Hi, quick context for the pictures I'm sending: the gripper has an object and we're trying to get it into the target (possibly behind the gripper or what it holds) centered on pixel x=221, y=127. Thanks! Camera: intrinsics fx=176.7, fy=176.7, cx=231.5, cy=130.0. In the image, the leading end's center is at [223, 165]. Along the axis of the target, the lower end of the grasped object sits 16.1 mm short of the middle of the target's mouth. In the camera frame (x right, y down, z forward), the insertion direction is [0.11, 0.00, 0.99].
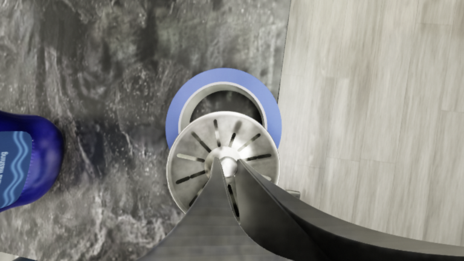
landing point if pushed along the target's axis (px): [226, 161]
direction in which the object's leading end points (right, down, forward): [-0.21, 0.05, 0.98]
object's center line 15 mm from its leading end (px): [226, 167]
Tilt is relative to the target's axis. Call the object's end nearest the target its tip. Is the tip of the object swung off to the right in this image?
No.
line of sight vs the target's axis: 10°
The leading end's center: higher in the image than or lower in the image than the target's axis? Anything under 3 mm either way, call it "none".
lower
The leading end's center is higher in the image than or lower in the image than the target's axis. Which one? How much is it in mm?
lower, 31 mm
